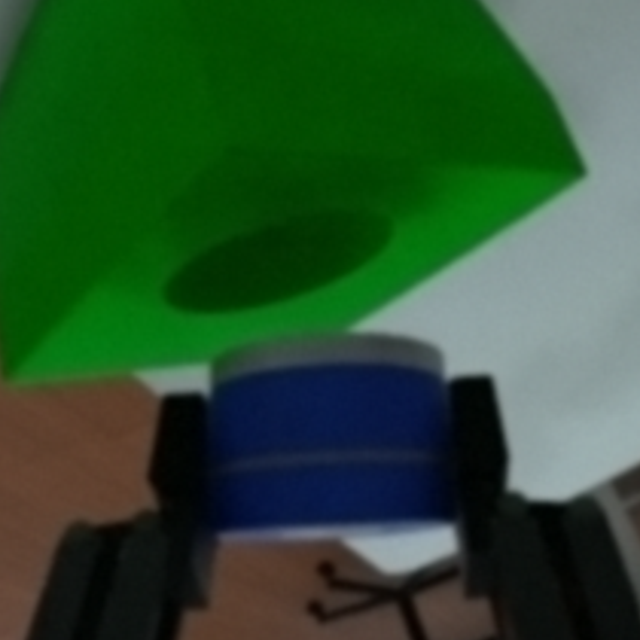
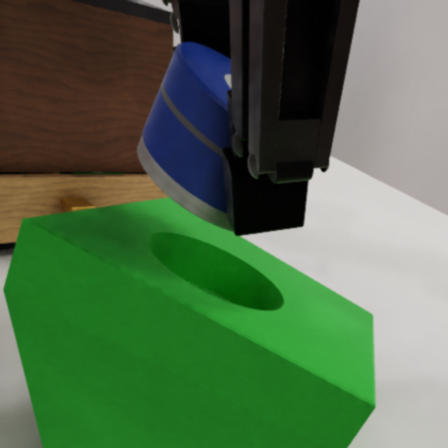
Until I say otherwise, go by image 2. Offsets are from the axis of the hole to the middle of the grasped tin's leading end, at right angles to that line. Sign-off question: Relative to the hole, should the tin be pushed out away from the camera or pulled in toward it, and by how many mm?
Out away from the camera, 3.8 mm
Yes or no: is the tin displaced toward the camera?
Yes
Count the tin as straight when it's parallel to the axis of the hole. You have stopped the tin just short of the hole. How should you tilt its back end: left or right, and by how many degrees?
Left, 4°
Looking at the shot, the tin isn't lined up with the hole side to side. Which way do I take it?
Right
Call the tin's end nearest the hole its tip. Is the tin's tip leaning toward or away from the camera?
It's leaning away from the camera.
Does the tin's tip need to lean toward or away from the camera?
It needs to lean toward the camera.
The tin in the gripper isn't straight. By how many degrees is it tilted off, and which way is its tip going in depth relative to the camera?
14°, tip away from the camera
